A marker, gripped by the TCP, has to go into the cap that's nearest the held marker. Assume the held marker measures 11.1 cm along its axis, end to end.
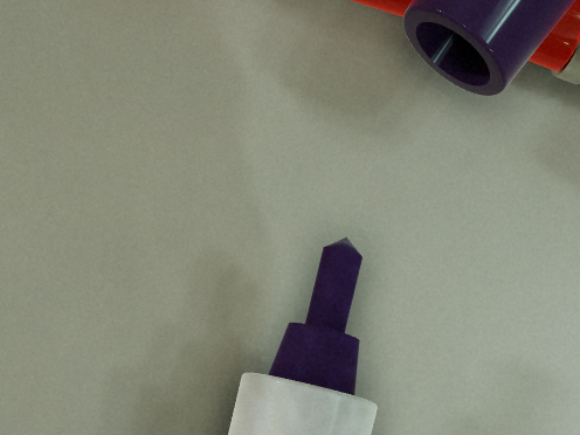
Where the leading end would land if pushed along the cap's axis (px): (471, 55)

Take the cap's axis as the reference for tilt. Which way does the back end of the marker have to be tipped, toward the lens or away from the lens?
Away from the lens

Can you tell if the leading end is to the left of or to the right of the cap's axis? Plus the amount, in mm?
Right, 2.0 mm
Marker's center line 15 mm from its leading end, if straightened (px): (277, 337)

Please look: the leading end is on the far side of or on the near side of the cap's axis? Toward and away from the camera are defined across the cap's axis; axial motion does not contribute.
Near side

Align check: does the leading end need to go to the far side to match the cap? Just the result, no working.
Yes

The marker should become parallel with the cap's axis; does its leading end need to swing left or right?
Right

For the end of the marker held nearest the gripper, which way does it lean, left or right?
right
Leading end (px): (346, 237)
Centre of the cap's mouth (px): (452, 54)
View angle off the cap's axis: 67°
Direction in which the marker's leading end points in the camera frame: [0.23, -0.97, 0.01]
